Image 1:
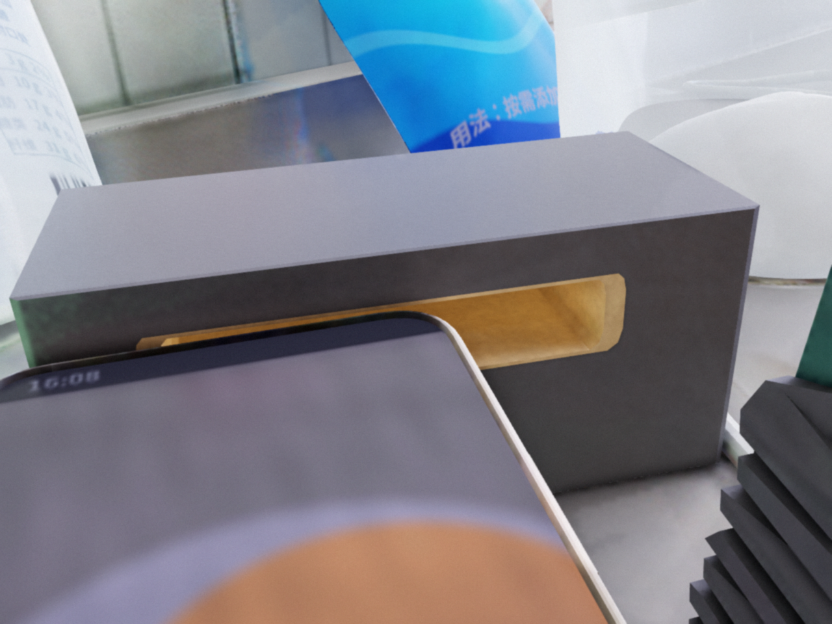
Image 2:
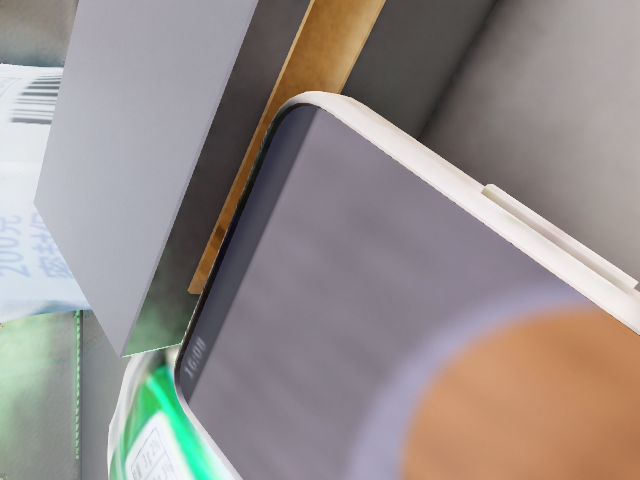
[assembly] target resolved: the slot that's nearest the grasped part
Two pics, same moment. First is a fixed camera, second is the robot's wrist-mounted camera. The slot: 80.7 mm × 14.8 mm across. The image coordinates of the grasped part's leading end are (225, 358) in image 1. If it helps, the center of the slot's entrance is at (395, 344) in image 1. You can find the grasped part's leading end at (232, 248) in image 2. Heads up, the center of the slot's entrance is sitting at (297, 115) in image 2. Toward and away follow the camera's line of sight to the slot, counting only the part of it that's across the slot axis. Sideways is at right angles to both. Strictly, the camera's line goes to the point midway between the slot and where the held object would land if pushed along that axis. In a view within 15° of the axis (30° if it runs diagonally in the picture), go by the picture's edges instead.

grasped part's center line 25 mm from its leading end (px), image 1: (238, 453)
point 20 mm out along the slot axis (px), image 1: (420, 403)
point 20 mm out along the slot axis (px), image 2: (366, 177)
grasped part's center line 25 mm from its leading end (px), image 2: (314, 330)
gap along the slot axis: 2.4 mm
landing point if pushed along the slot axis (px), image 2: (226, 240)
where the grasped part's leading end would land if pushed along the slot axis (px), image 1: (225, 351)
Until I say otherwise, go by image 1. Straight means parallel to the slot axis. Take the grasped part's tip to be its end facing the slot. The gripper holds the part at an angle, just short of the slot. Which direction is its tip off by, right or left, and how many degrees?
Left, 1.6 degrees
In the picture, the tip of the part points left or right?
left
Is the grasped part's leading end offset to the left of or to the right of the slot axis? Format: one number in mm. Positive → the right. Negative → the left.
-29.0
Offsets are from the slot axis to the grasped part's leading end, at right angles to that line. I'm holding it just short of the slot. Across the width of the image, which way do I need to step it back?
To the right.
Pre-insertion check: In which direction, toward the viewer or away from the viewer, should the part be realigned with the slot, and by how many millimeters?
Away from the viewer, 6.7 mm
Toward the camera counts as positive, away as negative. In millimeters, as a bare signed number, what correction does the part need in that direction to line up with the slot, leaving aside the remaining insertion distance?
-6.7
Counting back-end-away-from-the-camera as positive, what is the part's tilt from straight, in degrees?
5.1 degrees
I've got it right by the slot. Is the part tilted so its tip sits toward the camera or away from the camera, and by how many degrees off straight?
Tip toward the camera, 5.1°
